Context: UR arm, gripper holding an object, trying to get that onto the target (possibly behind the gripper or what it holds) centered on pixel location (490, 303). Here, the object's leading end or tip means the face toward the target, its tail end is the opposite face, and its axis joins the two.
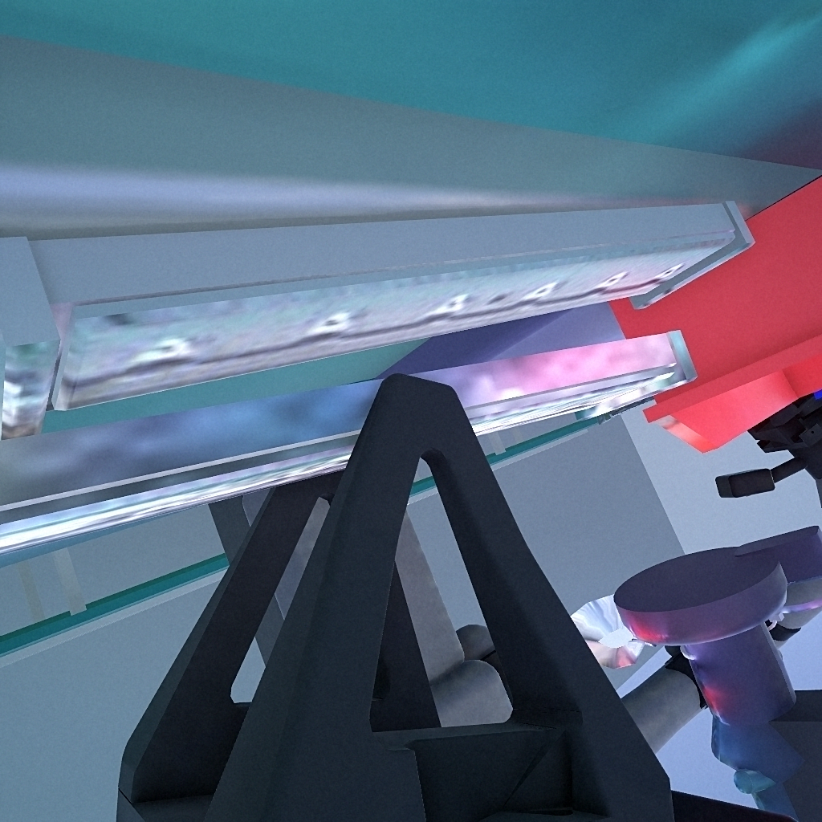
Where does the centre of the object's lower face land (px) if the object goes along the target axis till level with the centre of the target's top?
[341, 363]

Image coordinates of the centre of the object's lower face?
[357, 404]

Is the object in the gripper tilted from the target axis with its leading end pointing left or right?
right

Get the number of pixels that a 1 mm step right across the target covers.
4.6

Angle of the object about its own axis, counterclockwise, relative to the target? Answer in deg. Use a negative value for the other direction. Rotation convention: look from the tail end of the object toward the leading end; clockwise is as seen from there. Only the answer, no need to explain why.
+1

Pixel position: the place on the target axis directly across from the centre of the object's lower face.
[508, 343]

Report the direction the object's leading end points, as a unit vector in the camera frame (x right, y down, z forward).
[-0.29, -0.95, 0.14]

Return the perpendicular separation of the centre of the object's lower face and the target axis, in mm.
35 mm
